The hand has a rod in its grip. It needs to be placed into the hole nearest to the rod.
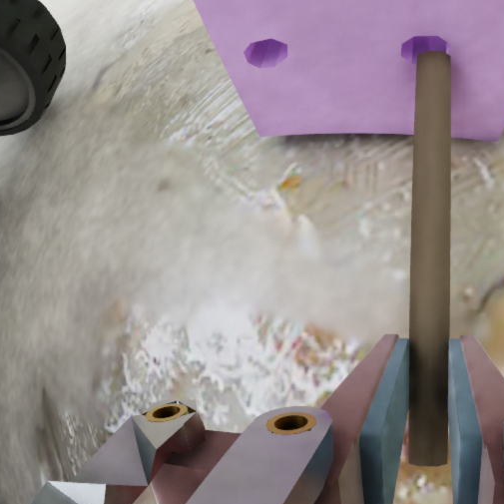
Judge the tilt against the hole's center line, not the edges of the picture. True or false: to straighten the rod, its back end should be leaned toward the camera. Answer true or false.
true

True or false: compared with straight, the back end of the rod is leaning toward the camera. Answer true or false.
false

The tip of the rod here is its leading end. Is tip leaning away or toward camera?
toward

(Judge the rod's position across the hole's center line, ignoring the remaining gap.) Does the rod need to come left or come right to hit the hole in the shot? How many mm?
Left, 3 mm

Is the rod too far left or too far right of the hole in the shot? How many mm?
Right, 3 mm

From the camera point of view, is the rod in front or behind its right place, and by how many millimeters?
Behind, 2 mm

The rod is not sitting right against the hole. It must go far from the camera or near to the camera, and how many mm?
Near to the camera, by 2 mm.

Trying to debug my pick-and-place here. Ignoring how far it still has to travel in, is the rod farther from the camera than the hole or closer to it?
Farther
